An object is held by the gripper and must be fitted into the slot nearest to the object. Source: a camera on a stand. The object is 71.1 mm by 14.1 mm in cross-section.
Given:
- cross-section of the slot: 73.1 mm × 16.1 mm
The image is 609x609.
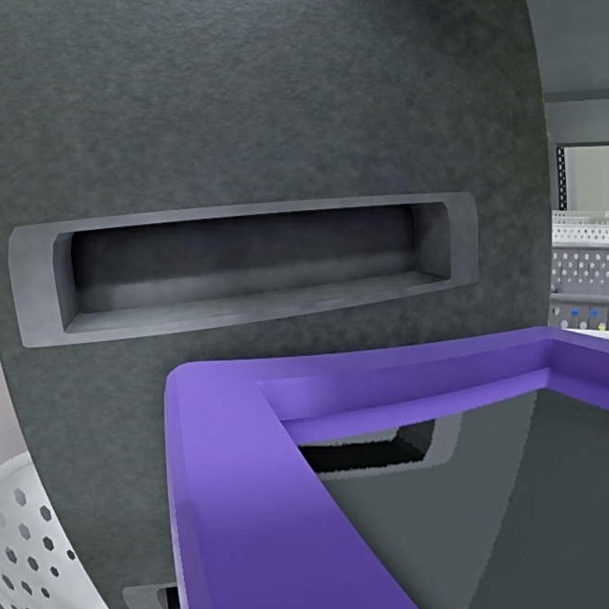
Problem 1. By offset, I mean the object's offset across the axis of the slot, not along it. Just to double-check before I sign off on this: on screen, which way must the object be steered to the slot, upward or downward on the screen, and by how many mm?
Upward, 18.9 mm
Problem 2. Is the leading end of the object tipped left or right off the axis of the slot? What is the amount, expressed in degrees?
0.3° right
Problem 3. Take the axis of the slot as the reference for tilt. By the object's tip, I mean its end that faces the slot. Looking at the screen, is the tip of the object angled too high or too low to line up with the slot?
Too low
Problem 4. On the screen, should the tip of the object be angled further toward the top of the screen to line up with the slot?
Yes
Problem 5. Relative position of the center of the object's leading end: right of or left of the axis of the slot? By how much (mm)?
15.9 mm right
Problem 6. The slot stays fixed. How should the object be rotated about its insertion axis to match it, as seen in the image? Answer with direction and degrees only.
counterclockwise 6.7 degrees
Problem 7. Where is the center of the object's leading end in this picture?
(400, 385)
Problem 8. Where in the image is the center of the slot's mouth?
(275, 261)
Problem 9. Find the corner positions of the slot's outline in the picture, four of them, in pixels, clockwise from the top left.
(49, 234), (449, 201), (450, 279), (64, 334)
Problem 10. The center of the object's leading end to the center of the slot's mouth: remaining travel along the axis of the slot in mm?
14.6 mm
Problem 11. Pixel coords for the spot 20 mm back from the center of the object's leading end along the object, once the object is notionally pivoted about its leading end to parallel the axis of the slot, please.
(484, 443)
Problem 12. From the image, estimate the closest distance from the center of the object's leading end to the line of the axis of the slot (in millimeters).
24.7
